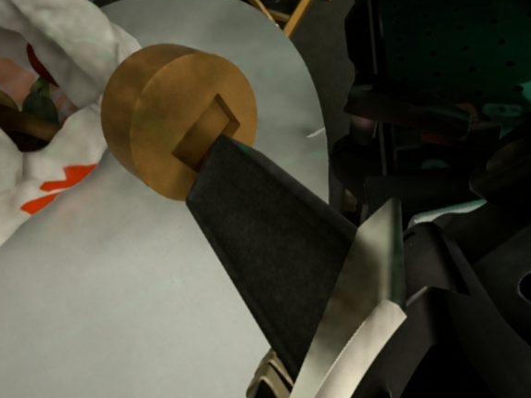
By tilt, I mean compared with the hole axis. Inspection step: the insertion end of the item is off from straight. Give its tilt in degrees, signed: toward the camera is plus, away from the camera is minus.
-14.2°
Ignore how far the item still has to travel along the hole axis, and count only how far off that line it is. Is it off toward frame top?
No
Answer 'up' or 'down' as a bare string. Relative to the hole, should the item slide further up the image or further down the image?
up
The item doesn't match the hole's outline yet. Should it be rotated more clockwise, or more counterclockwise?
It should be rotated more clockwise.
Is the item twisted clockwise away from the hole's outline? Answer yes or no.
No
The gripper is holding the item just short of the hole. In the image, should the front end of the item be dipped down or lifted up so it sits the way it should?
down
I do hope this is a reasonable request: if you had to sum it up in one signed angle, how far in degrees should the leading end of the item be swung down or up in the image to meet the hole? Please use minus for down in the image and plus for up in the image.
-10.1°
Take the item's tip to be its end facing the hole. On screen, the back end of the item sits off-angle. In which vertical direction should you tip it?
Up
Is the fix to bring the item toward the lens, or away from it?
Away from the lens, 6.3 mm.
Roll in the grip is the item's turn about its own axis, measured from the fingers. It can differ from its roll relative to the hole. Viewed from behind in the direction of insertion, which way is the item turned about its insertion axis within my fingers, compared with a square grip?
Anticlockwise
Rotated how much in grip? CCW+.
+8.2°
